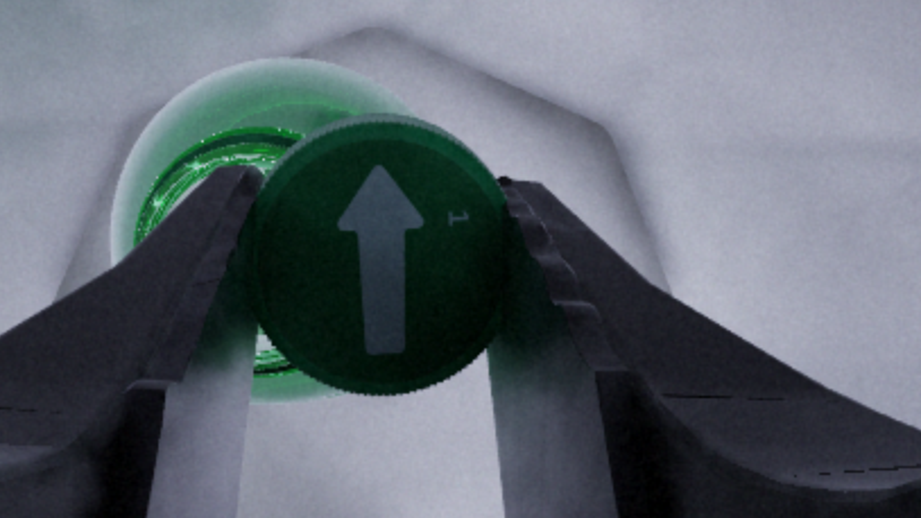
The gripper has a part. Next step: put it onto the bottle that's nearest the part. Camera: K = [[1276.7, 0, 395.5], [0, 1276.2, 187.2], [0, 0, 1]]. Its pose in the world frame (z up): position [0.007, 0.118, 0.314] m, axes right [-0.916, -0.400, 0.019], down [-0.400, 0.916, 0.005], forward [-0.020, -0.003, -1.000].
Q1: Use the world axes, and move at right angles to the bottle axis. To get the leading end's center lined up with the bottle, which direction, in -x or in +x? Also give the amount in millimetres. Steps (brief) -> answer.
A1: Move right ≈ -15.4 mm, along [-0.92, -0.40, 0.00]
Move down in the image ≈ 2.1 mm, along [-0.40, 0.92, 0.00]
x: -15.4 × -0.92 + 2.1 × -0.4 = 13.3 mm
Answer: +x, 13.3 mm
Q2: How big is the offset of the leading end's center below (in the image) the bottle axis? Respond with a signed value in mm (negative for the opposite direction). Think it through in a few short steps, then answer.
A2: Leading end at (379, 243), bottle at (247, 259)
Gap along the axis ≈ 3.9 mm
Pushed straight on, it lands at (379, 242)
Its miss has a component of 17.7 px up in the image
Scale that way ≈ 8.55 px/mm
Offset = 17.7 / 8.55 = 2.1 mm
Answer: -2.1
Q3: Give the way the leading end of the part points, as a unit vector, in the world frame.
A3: [0.06, -0.10, -0.99]
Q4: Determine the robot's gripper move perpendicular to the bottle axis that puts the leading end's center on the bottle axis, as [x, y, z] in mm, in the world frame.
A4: [13.3, 8.1, 0.0]
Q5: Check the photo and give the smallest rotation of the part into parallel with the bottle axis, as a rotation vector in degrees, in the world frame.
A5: [5, 3, 0]
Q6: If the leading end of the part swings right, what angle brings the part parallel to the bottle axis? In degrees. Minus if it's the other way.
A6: 1
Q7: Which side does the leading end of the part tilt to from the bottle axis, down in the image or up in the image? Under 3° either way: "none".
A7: Up
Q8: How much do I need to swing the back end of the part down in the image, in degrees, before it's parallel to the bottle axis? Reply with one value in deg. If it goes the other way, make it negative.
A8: -6
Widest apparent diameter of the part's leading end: 262 px
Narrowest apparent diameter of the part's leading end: 257 px
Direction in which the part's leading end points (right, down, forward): [-0.03, -0.11, 0.99]
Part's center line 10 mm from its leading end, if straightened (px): (380, 248)
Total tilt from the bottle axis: 6°
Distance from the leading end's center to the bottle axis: 15.5 mm
